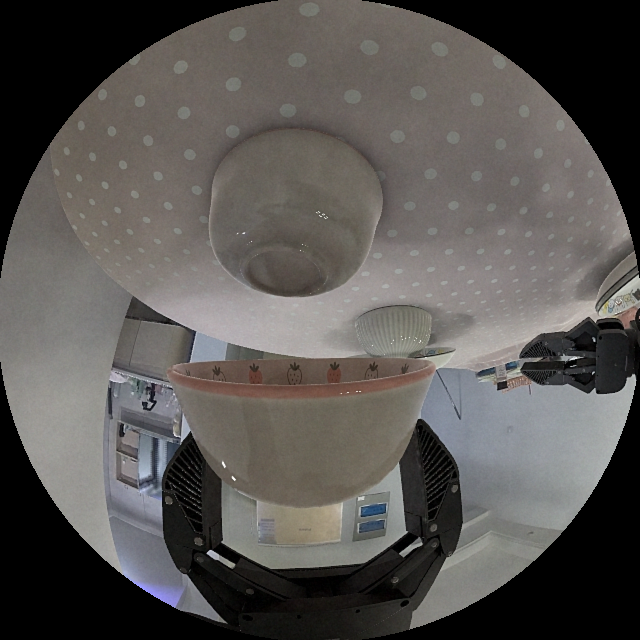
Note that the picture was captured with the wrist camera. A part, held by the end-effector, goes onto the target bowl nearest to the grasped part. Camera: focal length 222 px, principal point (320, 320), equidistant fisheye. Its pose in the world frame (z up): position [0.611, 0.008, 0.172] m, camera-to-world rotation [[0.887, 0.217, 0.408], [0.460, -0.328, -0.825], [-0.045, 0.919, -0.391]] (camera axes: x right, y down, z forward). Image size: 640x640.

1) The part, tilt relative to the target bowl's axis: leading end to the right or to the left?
Left
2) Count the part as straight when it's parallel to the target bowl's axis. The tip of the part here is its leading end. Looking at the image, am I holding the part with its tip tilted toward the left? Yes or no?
Yes
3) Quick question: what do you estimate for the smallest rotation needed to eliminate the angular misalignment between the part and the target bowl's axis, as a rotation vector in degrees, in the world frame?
[-12, -11, 0]
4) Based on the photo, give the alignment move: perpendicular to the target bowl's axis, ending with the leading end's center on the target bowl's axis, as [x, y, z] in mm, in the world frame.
[-14.7, -1.7, 0.0]
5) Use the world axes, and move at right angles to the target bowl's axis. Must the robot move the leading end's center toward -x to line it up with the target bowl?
Yes
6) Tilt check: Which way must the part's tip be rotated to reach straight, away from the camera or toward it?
The tip must be rotated 15.2° away from the camera.
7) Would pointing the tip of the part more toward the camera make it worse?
Yes
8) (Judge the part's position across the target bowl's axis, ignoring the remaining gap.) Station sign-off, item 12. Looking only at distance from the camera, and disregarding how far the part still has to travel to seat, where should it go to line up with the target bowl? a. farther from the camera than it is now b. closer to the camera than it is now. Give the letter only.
b
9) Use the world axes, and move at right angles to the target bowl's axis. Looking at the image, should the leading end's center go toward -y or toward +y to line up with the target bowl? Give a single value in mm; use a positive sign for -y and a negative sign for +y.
1.7
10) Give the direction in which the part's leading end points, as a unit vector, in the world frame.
[-0.19, 0.21, -0.96]
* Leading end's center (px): (301, 364)
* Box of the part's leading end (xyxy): [167, 357, 436, 386]
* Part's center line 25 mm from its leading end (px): (302, 412)
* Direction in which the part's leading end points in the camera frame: [-0.02, -0.99, 0.12]
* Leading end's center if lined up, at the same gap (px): (271, 360)
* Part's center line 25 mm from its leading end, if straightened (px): (297, 414)
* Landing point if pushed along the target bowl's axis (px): (307, 281)
